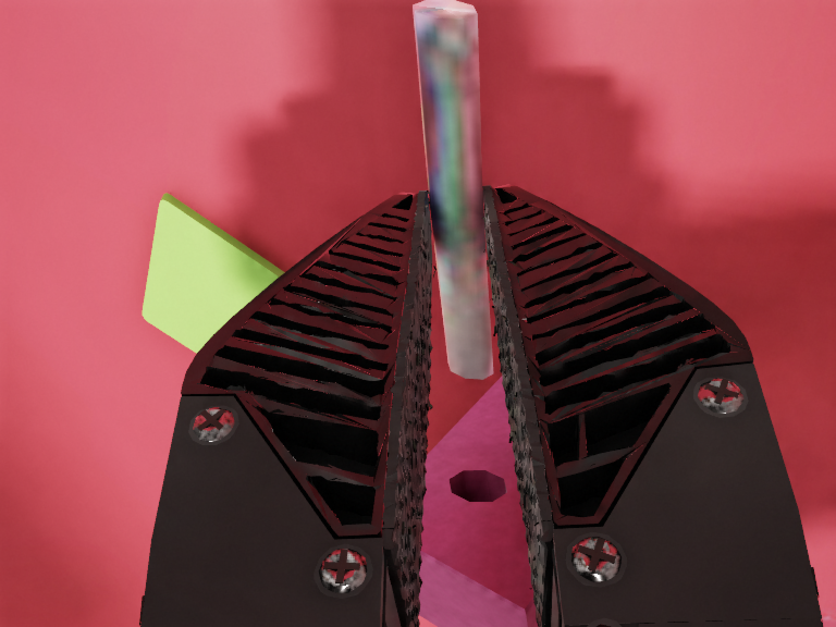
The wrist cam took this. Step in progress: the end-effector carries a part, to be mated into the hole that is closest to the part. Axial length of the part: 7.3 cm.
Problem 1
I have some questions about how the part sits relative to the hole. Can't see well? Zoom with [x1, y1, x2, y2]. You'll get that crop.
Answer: [270, 150, 710, 590]
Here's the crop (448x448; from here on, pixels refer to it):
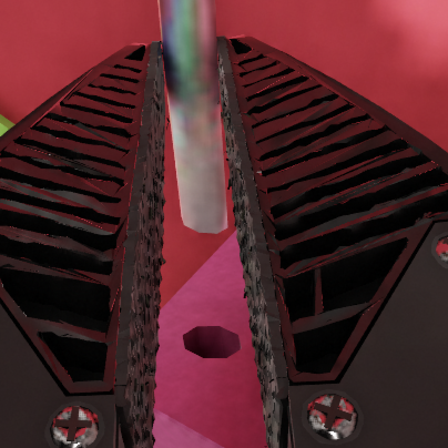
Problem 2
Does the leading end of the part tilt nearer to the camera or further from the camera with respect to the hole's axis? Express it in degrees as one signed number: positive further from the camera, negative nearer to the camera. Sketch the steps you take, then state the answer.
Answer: Leading end at [204, 222]
30 mm back along its center line: [195, 101]
If it were straight, that would be at [183, 88]
The difference has a component of 13.3 px nearer to the camera
At about 3.3 px/mm, that's 13.3 / 3.3 = 4.0 mm
Its back end leans asin(4.0 / 30) = 8° that way, so its leading end points further from the camera
Answer: 8
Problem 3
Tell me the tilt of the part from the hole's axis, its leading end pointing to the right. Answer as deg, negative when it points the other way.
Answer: -3
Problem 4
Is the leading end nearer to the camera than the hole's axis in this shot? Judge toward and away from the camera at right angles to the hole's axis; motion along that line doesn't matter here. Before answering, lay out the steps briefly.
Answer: Leading end at [204, 222], hole at [211, 341]
Gap along the axis ≈ 27.4 mm
Pushed straight in, it lands at [219, 321]
Its miss has a component of 19.3 px further from the camera
Scale that way ≈ 3.71 px/mm
Offset = 19.3 / 3.71 = 5.2 mm
Answer: no
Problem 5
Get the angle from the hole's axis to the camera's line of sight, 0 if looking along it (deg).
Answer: 41°
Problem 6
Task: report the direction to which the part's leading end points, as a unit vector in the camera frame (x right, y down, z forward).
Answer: [0.09, 0.70, 0.71]
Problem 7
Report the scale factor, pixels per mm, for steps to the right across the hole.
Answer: 5.0
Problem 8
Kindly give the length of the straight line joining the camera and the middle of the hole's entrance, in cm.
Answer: 18.5 cm
